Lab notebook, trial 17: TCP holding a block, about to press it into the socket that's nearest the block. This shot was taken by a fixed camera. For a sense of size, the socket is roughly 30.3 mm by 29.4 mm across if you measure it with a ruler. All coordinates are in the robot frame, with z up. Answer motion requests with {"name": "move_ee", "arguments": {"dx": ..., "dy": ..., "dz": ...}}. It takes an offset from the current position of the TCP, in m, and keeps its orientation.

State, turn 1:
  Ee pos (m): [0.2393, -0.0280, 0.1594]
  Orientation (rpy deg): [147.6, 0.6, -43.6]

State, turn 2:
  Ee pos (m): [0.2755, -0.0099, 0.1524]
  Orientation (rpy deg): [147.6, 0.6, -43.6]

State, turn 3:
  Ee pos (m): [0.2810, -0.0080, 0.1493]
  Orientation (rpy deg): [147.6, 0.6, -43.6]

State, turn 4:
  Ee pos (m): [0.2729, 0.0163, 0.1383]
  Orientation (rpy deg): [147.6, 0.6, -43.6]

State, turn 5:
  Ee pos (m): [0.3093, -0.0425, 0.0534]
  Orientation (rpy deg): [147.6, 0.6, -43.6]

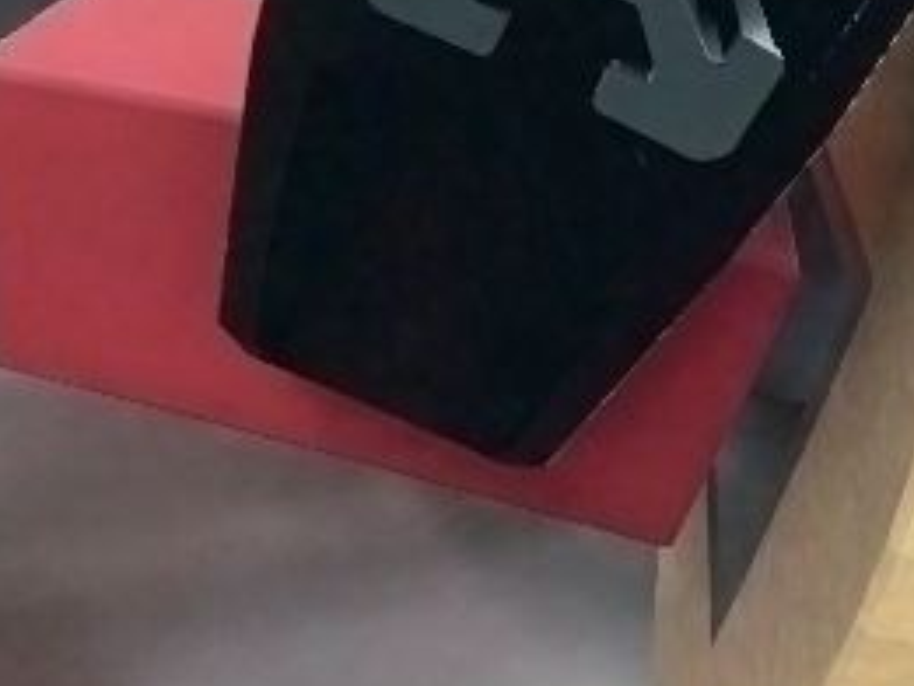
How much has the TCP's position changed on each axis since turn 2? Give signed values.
[0.0338, -0.0326, -0.0990]
